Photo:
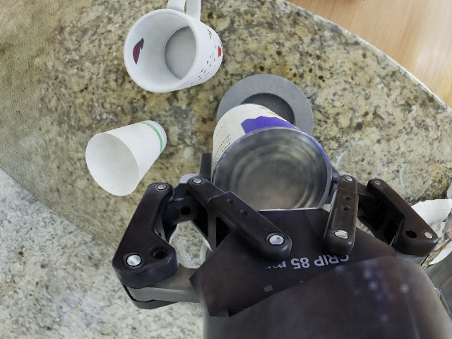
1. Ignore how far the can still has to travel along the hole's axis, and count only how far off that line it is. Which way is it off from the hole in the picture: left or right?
Left
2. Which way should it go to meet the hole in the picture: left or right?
Right
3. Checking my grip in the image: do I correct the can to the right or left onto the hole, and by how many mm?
Right, 14 mm
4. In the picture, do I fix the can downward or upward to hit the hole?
Fix it upward in the picture.
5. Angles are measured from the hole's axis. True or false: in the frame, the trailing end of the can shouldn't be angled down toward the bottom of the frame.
False
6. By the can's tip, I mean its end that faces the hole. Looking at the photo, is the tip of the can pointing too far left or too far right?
It's pointing too far left.
